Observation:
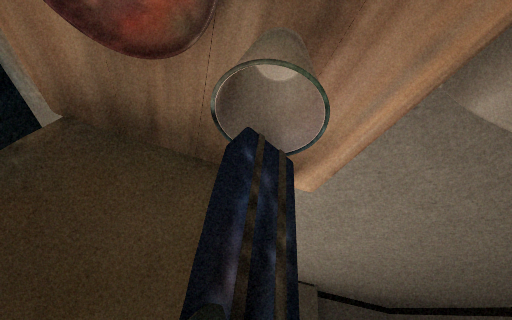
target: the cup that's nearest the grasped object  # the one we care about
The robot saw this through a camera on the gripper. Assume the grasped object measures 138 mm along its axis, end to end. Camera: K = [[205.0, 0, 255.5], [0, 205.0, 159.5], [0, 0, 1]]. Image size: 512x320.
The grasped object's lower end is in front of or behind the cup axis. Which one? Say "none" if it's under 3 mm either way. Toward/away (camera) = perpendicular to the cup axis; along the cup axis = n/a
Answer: behind
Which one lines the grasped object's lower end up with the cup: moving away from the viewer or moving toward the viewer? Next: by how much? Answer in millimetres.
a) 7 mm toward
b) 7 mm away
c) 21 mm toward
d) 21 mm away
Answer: c
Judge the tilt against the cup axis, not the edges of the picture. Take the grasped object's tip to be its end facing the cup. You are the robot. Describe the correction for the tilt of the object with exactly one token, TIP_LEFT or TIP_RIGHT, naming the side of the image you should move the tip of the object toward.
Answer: TIP_RIGHT
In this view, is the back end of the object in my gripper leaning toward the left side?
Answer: No
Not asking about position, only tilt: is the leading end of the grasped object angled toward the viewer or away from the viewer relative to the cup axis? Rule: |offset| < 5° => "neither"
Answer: away
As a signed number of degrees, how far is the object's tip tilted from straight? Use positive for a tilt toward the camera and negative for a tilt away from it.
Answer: -8°
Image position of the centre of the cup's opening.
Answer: x=267, y=119
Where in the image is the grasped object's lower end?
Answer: x=260, y=152
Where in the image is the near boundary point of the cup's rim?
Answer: x=277, y=65
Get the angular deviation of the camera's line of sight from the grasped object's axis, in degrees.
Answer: 41
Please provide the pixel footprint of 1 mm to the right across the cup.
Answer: 1.1
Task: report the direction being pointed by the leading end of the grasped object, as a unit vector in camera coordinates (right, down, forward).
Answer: [0.11, -0.68, 0.73]
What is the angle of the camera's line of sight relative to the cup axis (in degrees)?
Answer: 40
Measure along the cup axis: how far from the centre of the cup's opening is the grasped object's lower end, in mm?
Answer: 22 mm
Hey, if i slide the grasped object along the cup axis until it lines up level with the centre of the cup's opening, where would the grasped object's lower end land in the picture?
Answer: x=263, y=136
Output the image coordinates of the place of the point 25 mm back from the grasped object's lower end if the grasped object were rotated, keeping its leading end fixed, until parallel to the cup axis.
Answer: x=256, y=175
